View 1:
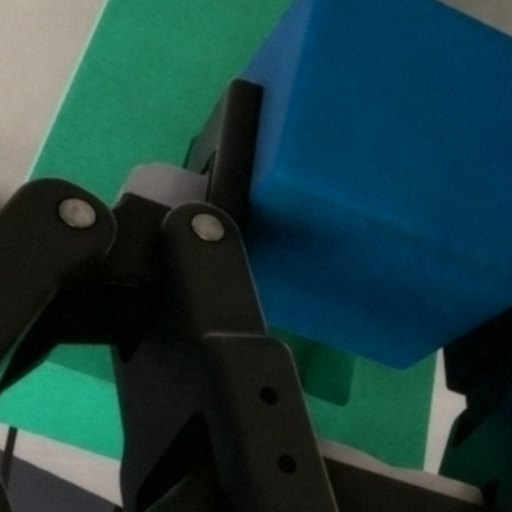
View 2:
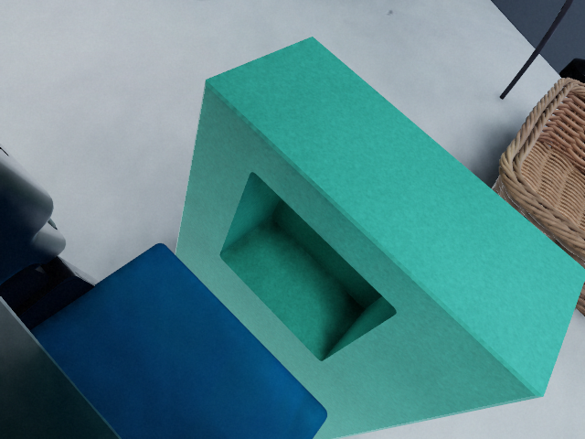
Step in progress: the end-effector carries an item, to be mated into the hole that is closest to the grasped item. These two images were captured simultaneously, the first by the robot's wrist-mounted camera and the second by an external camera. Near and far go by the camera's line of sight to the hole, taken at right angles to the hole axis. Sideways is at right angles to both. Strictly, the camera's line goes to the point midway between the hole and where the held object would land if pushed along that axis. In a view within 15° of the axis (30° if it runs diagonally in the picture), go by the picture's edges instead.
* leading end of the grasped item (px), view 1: (313, 225)
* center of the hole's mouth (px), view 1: (267, 266)
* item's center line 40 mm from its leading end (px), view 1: (409, 134)
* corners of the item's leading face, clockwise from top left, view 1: (229, 86), (429, 171), (403, 374), (170, 292)
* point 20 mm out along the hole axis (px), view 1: (303, 232)
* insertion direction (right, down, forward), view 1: [-0.47, 0.47, 0.74]
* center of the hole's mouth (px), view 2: (290, 278)
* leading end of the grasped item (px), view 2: (222, 353)
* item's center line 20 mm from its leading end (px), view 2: (157, 417)
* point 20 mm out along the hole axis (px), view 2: (245, 320)
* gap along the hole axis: 32 mm
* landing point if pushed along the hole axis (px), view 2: (302, 277)
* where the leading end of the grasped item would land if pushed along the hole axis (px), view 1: (252, 282)
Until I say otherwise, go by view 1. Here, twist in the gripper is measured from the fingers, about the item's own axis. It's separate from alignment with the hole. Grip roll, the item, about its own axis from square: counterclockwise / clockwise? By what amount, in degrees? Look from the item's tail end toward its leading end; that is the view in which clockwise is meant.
0°
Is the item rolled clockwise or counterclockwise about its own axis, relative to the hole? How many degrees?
counterclockwise, 1°
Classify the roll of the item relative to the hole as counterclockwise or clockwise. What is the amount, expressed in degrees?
counterclockwise, 1°
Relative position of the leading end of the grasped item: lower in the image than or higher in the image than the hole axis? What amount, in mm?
0 mm
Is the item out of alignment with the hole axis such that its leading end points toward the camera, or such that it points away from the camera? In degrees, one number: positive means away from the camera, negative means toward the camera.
1
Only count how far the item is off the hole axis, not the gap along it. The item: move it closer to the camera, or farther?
Farther
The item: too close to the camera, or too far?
Too close
